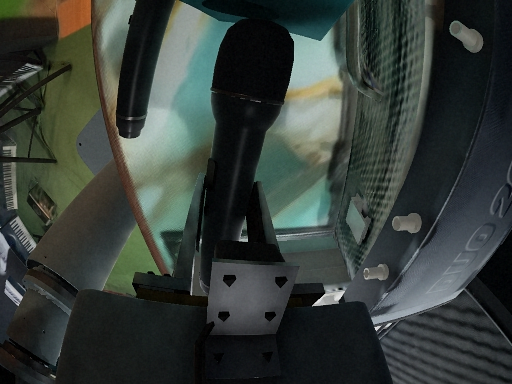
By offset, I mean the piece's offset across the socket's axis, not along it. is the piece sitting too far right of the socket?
yes
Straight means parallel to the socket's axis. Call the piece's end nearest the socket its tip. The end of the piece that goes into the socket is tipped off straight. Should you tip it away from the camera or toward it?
toward
